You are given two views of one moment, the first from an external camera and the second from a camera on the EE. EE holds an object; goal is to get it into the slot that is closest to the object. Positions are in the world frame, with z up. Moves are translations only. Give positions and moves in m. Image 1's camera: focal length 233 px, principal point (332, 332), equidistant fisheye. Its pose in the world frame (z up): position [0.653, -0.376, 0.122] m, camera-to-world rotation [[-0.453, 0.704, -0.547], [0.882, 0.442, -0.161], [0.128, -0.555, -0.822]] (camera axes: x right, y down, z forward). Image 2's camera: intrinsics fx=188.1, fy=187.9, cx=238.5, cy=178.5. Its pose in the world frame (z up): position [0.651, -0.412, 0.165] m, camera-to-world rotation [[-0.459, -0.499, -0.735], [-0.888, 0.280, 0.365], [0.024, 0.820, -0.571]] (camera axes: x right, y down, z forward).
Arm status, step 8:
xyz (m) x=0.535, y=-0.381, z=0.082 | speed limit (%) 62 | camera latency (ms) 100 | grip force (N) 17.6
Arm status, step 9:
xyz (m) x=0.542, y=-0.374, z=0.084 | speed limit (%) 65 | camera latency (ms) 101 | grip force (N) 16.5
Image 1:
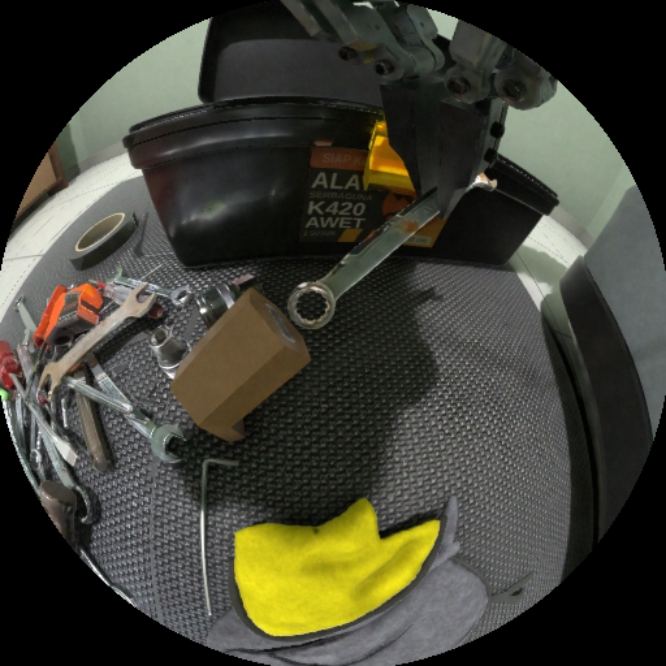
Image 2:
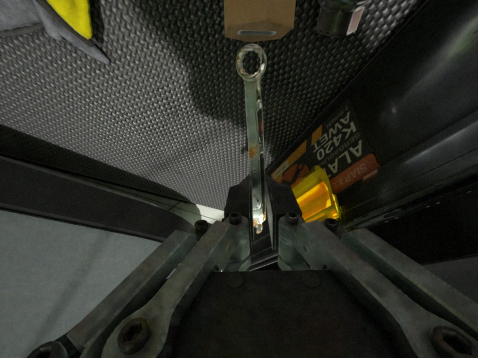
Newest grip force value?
16.5 N
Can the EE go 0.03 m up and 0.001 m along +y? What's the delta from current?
x=0.000, y=0.001, z=0.030
